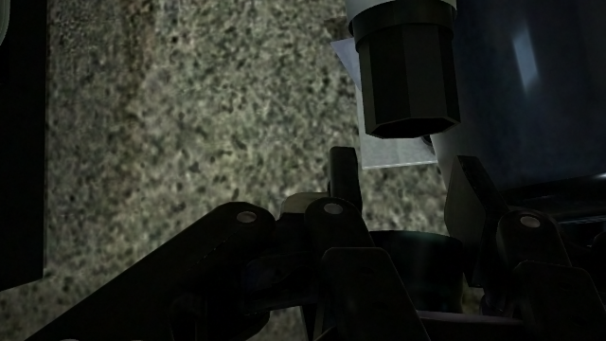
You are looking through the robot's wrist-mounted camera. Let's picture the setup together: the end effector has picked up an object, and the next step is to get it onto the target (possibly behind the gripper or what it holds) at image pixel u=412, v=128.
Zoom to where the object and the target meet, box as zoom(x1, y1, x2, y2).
zoom(200, 50, 470, 320)
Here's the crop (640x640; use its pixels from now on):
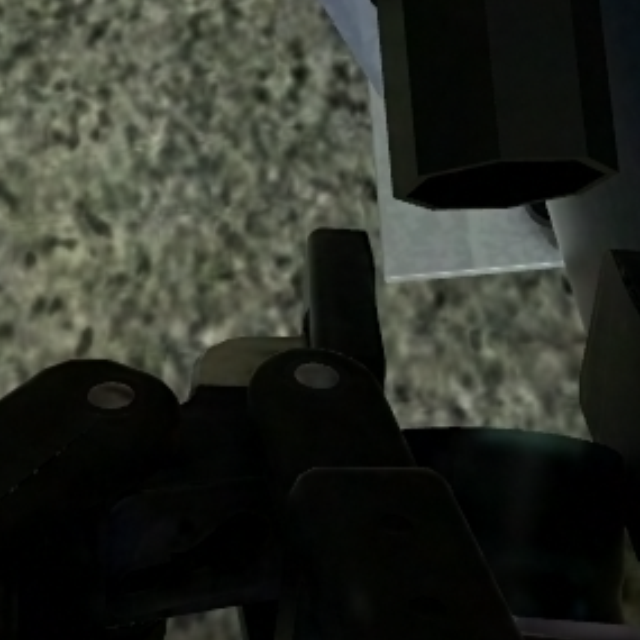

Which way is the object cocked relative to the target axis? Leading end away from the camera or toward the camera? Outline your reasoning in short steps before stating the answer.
If it were straight, the object would be seen about 88° from end-on
It's seen about 79° from end-on
Its tail end leans 88 - 79 = 9° toward the camera, so its leading end points away from the camera
Answer: away

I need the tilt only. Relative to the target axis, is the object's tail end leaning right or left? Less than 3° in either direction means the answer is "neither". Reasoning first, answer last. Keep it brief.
Leading end at (484, 455)
10 mm back along its center line: (482, 543)
If it were straight, that would be at (492, 544)
The difference has a component of 9.9 px left
At about 8.97 px/mm, that's 9.9 / 8.97 = 1.1 mm
Its tail end leans asin(1.1 / 10) = 6° that way, so its leading end points right
Answer: left

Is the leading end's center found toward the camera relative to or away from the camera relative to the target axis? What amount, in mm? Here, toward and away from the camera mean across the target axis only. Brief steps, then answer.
Leading end at (484, 455), target at (503, 185)
Gap along the axis ≈ 30.9 mm
Pushed straight on, it lands at (459, 194)
Its miss has a component of 3.9 px away from the camera
Scale that way ≈ 1.9 px/mm
Offset = 3.9 / 1.9 = 2.1 mm
Answer: away, 2.1 mm

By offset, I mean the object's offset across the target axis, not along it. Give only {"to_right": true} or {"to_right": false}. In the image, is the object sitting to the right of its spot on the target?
{"to_right": false}

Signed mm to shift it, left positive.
-5.2 mm
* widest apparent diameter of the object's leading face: 274 px
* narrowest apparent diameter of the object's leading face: 53 px
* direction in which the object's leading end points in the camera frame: [0.08, -0.95, 0.30]
